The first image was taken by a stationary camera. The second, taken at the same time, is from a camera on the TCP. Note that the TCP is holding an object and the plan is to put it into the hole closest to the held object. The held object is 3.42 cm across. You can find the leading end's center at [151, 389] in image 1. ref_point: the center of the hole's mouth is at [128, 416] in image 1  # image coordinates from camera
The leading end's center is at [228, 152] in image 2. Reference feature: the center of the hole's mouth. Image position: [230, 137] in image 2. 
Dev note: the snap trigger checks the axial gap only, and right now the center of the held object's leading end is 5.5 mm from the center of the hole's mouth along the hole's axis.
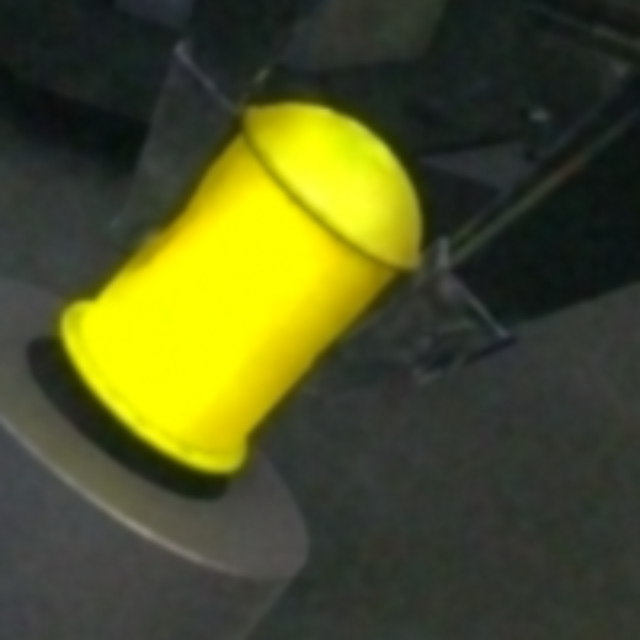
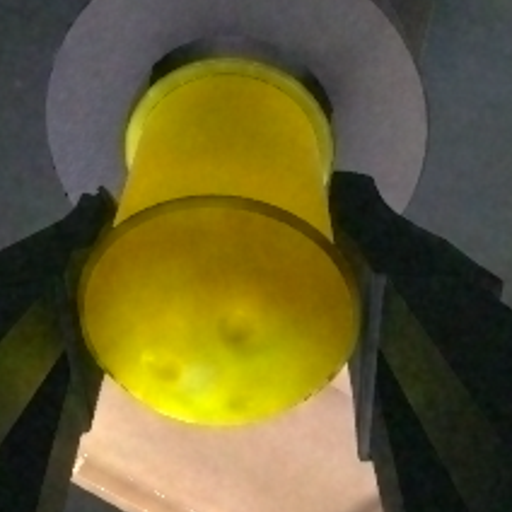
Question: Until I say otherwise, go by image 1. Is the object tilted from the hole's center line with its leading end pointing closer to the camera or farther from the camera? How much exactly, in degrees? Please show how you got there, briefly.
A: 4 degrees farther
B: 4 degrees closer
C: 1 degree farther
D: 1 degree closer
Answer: Leading end at [151, 389]
30 mm back along its center line: [282, 242]
If it were straight, that would be at [273, 230]
The difference has a component of 3.0 px closer to the camera
At about 1.45 px/mm, that's 3.0 / 1.45 = 2.1 mm
Its rear end leans asin(2.1 / 30) = 4° that way, so its leading end points farther from the camera
So: A
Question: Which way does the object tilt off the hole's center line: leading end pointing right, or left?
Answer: Left
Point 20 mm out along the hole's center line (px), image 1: [208, 312]
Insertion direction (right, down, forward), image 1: [-0.60, 0.78, 0.19]
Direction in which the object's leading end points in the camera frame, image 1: [-0.64, 0.72, 0.26]
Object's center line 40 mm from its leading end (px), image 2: [217, 312]
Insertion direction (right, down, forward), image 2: [0.14, -0.38, 0.91]
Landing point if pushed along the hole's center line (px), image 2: [231, 139]
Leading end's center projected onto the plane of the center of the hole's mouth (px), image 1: [129, 417]
